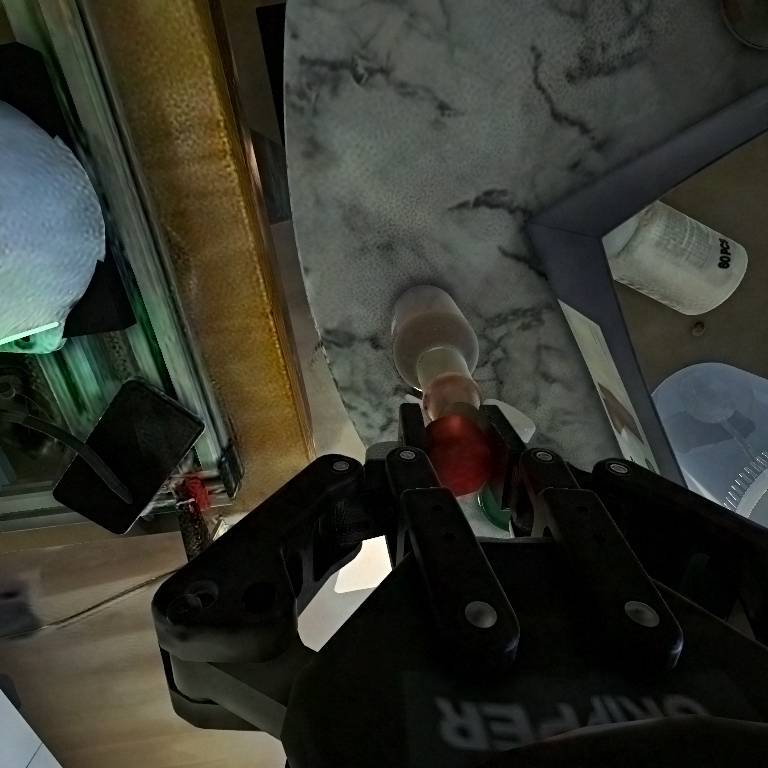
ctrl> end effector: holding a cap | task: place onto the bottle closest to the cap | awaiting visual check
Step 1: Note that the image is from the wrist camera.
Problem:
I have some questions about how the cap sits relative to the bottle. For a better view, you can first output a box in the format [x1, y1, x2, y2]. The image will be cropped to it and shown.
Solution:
[370, 360, 500, 490]
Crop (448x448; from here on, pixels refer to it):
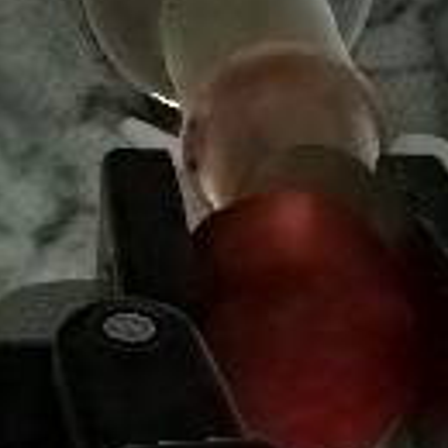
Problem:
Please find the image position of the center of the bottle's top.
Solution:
(307, 215)
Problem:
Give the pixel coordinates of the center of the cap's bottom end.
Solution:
(276, 292)
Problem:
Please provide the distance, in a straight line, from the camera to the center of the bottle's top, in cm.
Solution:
18.3 cm
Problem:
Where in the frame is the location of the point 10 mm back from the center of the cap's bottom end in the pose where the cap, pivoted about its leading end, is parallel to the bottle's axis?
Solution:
(289, 343)
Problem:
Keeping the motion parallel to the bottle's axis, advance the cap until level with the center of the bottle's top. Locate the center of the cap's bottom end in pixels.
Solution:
(255, 211)
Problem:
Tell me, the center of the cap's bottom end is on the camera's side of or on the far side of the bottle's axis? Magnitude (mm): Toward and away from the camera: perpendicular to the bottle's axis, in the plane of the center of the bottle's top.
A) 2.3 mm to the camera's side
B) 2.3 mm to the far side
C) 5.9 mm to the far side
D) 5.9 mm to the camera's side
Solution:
A
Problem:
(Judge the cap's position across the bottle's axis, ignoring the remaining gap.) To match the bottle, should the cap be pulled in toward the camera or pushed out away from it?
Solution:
Pushed out
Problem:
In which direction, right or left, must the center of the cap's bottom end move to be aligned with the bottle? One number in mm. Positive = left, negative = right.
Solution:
-5.7
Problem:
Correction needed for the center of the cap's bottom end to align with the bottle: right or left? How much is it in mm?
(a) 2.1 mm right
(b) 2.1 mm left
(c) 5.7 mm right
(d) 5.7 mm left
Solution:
c
